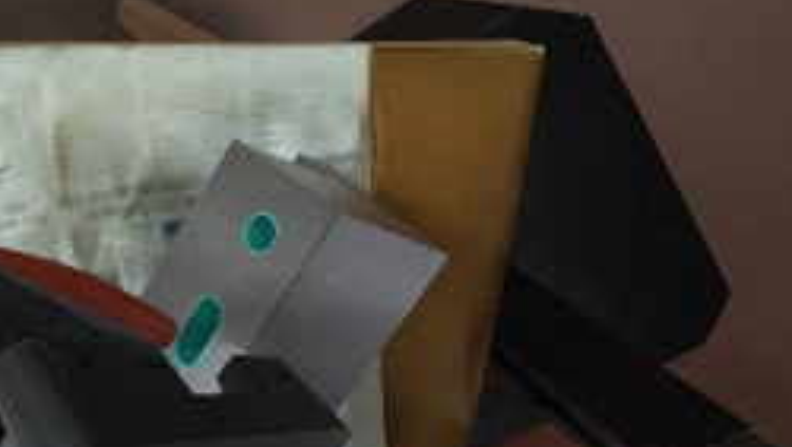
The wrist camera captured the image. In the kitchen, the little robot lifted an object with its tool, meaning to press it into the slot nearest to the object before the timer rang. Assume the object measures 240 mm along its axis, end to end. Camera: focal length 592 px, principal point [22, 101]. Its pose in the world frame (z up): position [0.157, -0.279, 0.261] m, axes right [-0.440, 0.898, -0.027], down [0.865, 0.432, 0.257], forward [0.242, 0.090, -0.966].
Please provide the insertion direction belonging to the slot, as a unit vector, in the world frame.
[0.00, 0.95, -0.31]
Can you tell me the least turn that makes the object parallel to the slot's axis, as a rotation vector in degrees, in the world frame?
[-1, 1, 2]
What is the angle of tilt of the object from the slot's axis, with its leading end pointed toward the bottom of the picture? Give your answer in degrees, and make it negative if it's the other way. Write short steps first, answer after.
Leading end at [174, 336]
10 mm back along its center line: [150, 329]
If it were straight, that would be at [150, 330]
The difference has a component of 1.4 px toward the top of the picture
At about 3.28 px/mm, that's 1.4 / 3.28 = 0.4 mm
Its back end leans asin(0.4 / 10) = 2° that way, so its leading end points toward the bottom of the picture
Final answer: 2
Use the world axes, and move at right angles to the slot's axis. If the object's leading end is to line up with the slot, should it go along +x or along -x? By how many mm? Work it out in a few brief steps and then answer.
Move toward the bottom of the picture ≈ -3.0 mm, along [0.83, 0.17, 0.54]
Move to the far side ≈ -1.9 mm, along [0.56, -0.26, -0.78]
x: -3.0 × 0.83 + -1.9 × 0.56 = -3.6 mm
Final answer: 3.6 mm -x
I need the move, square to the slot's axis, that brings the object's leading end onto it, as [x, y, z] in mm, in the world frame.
[-3.6, 0.0, -0.1]
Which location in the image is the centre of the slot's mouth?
[197, 332]
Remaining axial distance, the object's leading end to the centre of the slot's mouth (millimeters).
7.9 mm
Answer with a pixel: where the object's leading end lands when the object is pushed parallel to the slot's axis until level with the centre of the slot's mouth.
[192, 340]
